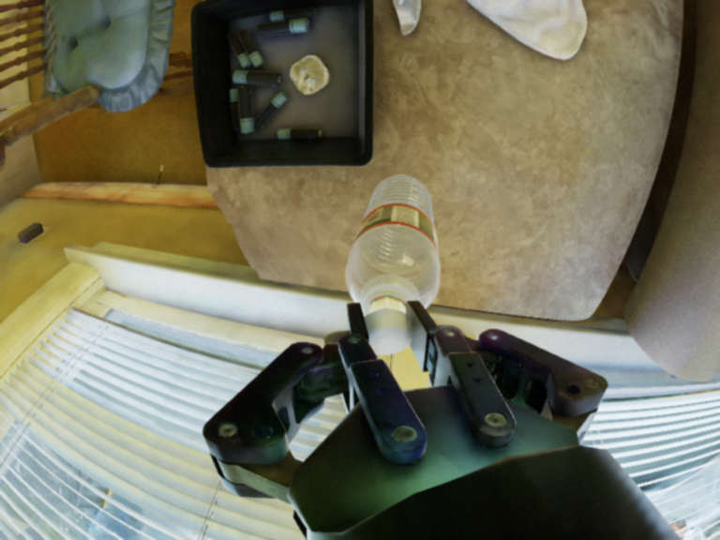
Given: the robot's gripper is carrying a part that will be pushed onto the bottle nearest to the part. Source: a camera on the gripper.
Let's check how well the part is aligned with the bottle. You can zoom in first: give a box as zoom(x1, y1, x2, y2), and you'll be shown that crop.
zoom(330, 280, 430, 380)
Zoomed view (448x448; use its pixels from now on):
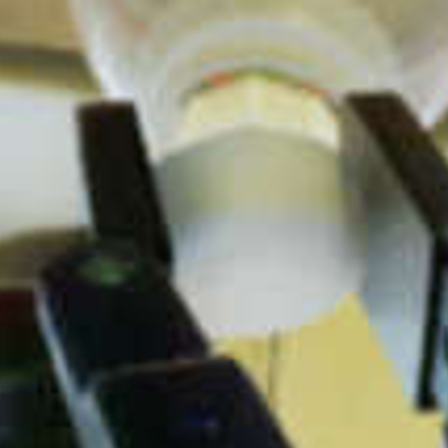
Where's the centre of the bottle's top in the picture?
(255, 186)
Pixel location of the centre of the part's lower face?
(241, 204)
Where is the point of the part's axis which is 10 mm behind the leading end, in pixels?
(252, 274)
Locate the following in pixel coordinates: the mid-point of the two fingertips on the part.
(234, 173)
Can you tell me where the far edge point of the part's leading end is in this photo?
(227, 272)
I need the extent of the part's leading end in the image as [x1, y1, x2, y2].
[122, 128, 357, 271]
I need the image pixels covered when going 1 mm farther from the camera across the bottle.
6.1
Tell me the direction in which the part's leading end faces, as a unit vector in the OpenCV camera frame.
[-0.09, -0.69, 0.72]
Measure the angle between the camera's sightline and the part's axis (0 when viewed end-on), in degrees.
54 deg
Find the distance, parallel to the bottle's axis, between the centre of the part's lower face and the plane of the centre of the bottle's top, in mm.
7.3 mm
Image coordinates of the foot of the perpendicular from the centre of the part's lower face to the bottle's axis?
(249, 226)
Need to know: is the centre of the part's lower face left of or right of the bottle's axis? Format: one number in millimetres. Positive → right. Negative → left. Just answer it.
-1.4
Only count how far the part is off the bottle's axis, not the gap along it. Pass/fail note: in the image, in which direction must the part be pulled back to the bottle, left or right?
Right
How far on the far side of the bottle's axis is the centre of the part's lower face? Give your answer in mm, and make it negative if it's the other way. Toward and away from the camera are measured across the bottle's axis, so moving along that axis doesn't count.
-3.3
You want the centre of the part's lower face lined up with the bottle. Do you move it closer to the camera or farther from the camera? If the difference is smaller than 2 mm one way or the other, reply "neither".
Farther
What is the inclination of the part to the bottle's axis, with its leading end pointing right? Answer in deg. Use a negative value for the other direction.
-14
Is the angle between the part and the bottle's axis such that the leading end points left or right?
Left
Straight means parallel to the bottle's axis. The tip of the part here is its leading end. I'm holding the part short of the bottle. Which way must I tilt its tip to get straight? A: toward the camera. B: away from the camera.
B
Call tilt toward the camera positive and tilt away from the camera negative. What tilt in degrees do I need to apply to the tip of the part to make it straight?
-11°
